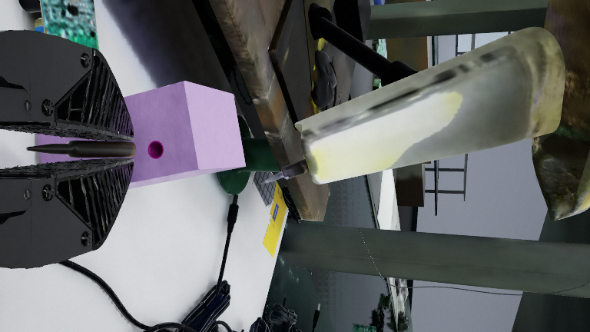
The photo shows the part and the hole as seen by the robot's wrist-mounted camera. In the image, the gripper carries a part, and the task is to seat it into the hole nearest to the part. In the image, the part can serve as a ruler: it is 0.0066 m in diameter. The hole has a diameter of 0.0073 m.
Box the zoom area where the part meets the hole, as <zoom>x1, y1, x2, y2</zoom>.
<zoom>60, 90, 200, 230</zoom>
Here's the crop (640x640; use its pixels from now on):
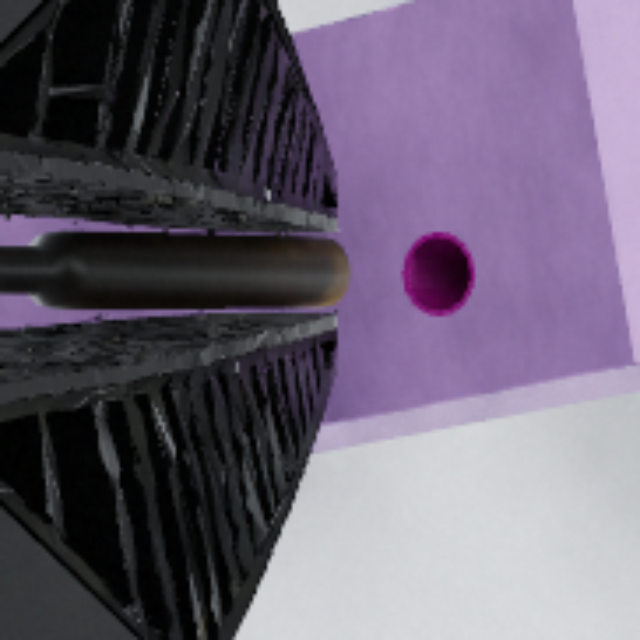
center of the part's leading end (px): (327, 272)
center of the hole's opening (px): (438, 274)
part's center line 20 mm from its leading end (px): (138, 270)
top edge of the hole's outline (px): (438, 237)
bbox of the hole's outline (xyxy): [406, 237, 470, 311]
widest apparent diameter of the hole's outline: 74 px
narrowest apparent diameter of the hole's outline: 63 px
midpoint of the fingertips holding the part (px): (288, 272)
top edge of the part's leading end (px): (327, 236)
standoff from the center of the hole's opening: 0.0148 m
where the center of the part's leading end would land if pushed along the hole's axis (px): (421, 273)
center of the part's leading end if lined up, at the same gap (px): (345, 273)
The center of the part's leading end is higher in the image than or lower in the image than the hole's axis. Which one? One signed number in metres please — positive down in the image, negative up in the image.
-0.0001
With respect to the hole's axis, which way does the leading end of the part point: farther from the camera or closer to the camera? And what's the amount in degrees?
13° closer
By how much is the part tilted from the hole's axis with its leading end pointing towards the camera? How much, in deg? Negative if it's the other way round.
13
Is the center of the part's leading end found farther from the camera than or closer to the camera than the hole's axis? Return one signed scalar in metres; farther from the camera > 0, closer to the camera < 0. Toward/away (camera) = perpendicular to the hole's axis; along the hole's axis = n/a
0.0020
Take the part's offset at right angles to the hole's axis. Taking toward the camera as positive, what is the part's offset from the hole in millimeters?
-2.0 mm
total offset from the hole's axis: 0.0020 m
